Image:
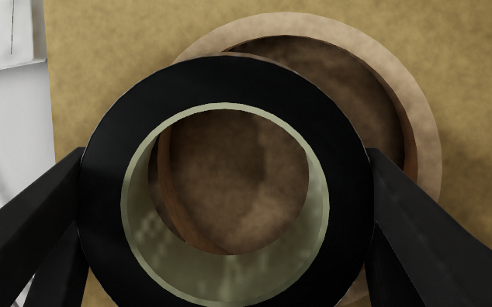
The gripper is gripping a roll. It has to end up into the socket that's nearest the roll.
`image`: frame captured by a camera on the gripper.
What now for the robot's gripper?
Tilt the roll's rear end 4.6° to the left, pivoting on its leading end. Move the roll 0.0128 m to the right and 0.0024 m toward the top of the picture. Then slide it straight in.
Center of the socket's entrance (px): [284, 164]
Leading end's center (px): [228, 175]
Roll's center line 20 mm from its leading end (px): [224, 204]
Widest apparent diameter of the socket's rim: 262 px
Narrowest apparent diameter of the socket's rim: 254 px
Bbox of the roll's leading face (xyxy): [105, 52, 352, 296]
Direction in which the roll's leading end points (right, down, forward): [0.02, -0.05, 1.00]
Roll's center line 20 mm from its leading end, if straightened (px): [216, 202]
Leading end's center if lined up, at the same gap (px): [284, 166]
